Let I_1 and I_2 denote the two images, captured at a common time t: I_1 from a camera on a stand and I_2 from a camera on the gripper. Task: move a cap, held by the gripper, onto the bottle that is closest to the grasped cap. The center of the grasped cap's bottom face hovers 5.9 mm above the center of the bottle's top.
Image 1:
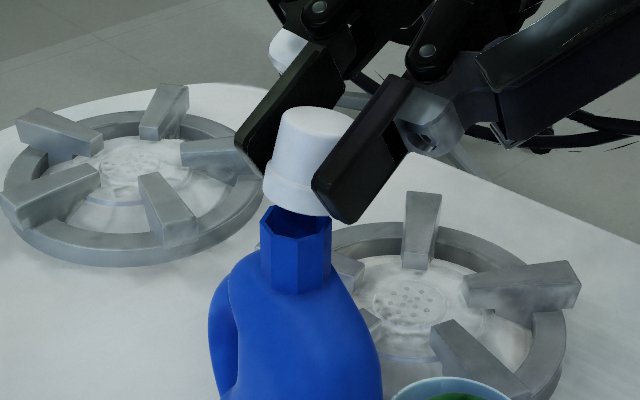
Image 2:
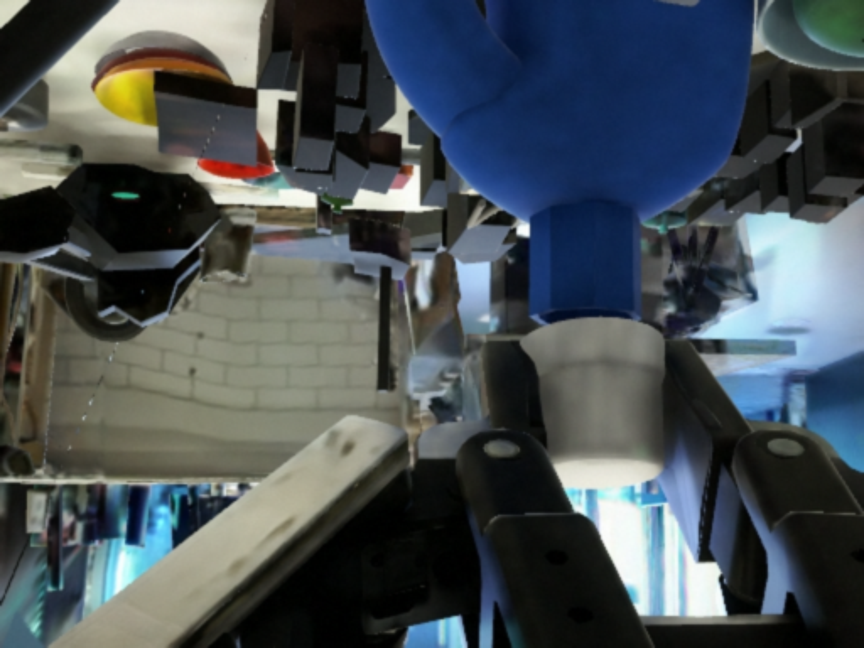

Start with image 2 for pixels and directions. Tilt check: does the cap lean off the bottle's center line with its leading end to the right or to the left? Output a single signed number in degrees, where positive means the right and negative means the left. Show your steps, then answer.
Leading end at x=589, y=345
20 mm back along its center line: x=597, y=457
If it were straight, that would be at x=590, y=461
The difference has a component of 6.5 px to the right
At about 6.03 px/mm, that's 6.5 / 6.03 = 1.1 mm
Its tail end leans asin(1.1 / 20) = 3° that way, so its leading end points to the left
So: -3
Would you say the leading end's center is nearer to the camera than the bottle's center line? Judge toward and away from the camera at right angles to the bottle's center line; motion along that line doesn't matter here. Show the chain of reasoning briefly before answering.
Image 2: leading end at x=589, y=345, bottle at x=585, y=317
Image 1: leading end at x=307, y=195, bottle at x=295, y=220
Let g be the gap along the axis, d the offset away from image 2's camera, and s the offset to the right in image 2
s ≈ 0.7 mm
In image 2 it looks 4.9 mm out along the axis: 0.98 g + 0.19 d = 4.9
In image 1 it looks 6.8 mm out along the axis: 0.81 g - 0.49 d - 0.32 s = 6.8
Solving: g = 5.9 mm, d = -4.6 mm
So: Yes
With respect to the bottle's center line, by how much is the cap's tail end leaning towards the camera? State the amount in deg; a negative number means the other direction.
13
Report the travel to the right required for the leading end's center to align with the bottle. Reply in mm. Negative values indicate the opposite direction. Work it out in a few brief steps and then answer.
Leading end at x=589, y=345, bottle at x=585, y=317
Gap along the axis ≈ 5.9 mm
Pushed straight on, it lands at x=589, y=312
Its miss has a component of 4.1 px to the right
Scale that way ≈ 5.69 px/mm
Offset = 4.1 / 5.69 = 0.7 mm
So: -0.7
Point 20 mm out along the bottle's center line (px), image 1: x=295, y=159
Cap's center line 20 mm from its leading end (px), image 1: x=319, y=129
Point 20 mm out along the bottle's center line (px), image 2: x=586, y=429
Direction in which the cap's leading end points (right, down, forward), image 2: [0.01, -0.91, 0.40]
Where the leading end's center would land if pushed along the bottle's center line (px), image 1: x=307, y=212
